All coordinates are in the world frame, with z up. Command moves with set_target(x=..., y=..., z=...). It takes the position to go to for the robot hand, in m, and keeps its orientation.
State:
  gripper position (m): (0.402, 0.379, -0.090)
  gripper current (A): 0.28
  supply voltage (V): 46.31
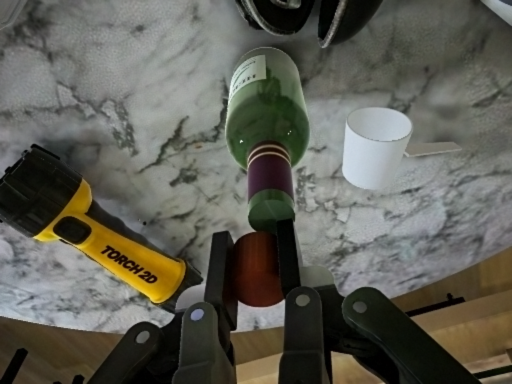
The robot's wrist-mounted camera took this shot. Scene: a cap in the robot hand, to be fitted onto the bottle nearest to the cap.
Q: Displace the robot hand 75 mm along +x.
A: set_target(x=0.477, y=0.379, z=-0.090)
